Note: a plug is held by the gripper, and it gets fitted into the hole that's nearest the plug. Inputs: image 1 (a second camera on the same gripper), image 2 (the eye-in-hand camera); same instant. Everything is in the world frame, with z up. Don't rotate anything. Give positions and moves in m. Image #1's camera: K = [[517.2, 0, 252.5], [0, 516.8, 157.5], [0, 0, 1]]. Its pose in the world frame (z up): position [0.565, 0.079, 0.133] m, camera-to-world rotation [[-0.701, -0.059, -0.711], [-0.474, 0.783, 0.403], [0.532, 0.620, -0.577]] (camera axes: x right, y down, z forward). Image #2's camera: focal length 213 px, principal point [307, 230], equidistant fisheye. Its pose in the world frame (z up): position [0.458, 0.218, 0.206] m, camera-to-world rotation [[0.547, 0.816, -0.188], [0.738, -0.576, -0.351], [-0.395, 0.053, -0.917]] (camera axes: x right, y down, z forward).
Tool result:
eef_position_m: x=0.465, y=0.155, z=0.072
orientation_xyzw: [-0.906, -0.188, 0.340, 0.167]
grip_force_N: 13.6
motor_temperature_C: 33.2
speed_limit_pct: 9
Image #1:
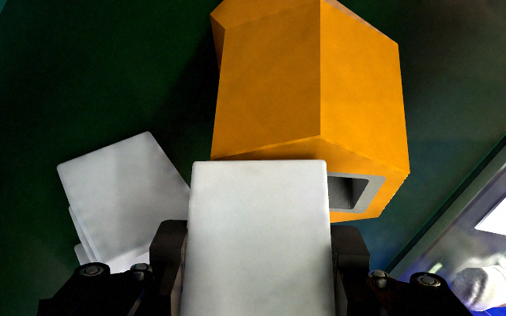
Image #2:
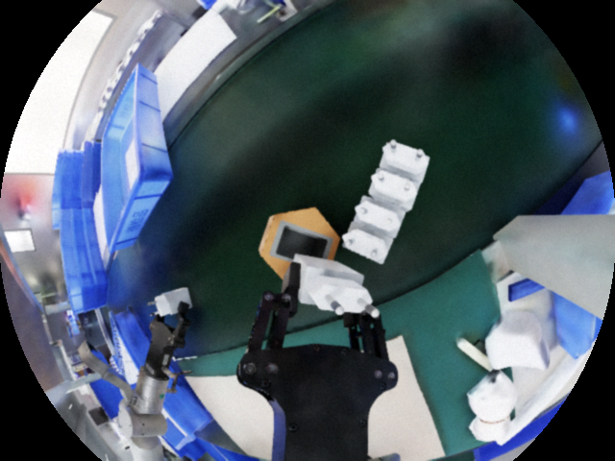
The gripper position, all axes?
x=0.465, y=0.155, z=0.072

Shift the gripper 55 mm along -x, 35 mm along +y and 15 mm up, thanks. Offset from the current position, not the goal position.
x=-0.055, y=0.035, z=0.015

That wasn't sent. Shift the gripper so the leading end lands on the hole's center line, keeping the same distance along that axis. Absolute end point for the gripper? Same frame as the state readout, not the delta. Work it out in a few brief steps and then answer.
Now at x=0.465, y=0.155, z=0.072
Move by x=-0.020, y=0.006, z=0.004
x: 0.465 - 0.020 = 0.445
y: 0.155 + 0.006 = 0.161
z: 0.072 + 0.004 = 0.076
Final answer: x=0.445, y=0.161, z=0.076
